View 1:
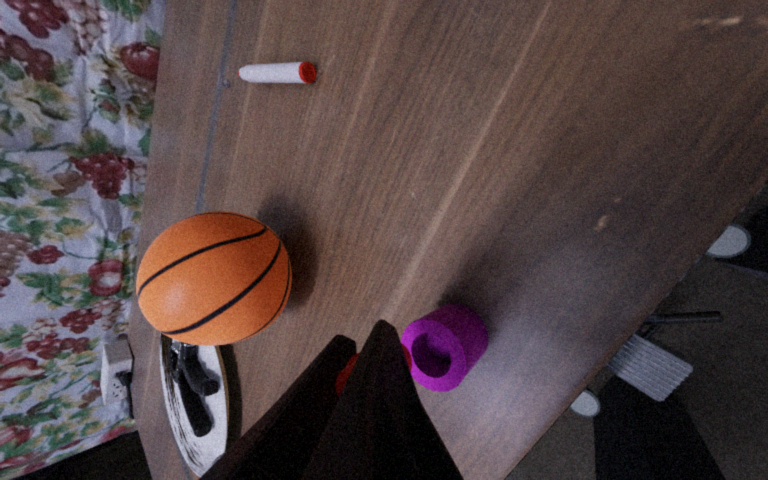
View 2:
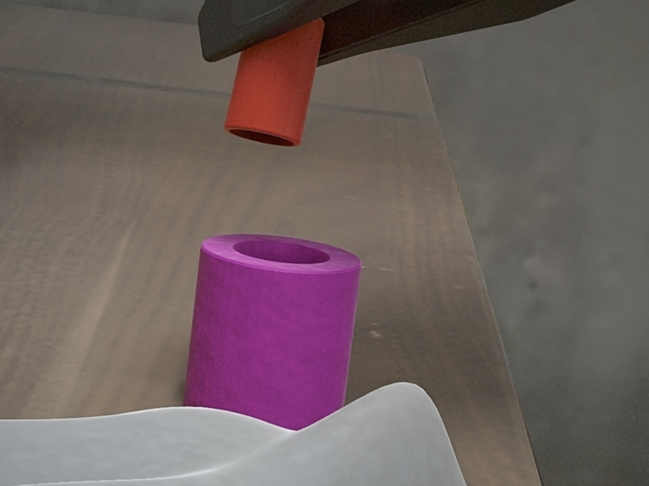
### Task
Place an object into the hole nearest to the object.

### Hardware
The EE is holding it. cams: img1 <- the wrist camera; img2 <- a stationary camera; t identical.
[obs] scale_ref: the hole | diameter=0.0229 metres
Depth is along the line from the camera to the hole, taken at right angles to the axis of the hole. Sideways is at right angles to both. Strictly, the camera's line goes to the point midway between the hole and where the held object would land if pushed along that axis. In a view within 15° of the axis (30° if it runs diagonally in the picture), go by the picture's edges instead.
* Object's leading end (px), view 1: [393, 360]
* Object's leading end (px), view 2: [261, 137]
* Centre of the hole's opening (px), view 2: [281, 252]
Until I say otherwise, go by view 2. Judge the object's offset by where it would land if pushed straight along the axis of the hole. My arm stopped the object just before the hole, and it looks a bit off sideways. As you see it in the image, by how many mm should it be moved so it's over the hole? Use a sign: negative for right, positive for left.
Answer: -7.6 mm
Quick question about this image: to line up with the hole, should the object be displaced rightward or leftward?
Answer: It should be displaced rightward.
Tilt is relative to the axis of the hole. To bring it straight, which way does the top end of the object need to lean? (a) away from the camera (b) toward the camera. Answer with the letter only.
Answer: b
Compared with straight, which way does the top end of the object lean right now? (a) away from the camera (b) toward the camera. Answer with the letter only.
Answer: a
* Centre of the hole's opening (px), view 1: [430, 355]
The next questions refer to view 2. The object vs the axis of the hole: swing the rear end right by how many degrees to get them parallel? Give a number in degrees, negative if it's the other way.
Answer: -5
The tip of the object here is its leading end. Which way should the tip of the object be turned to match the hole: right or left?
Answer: Right
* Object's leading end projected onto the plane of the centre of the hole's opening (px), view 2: [249, 246]
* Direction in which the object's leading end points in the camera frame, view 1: [0.38, 0.18, 0.91]
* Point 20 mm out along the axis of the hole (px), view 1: [410, 371]
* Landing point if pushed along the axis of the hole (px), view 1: [420, 342]
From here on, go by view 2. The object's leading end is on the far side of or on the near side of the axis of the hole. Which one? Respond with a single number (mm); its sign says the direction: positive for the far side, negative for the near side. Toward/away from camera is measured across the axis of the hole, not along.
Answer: 2.2
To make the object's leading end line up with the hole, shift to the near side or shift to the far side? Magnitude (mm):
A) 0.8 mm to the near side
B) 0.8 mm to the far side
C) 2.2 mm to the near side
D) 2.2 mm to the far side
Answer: C
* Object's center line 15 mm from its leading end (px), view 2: [275, 74]
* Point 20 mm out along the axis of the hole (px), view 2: [291, 167]
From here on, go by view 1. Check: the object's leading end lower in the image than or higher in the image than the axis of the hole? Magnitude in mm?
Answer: 7.9 mm higher
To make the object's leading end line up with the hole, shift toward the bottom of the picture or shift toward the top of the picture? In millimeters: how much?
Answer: 7.9 mm down
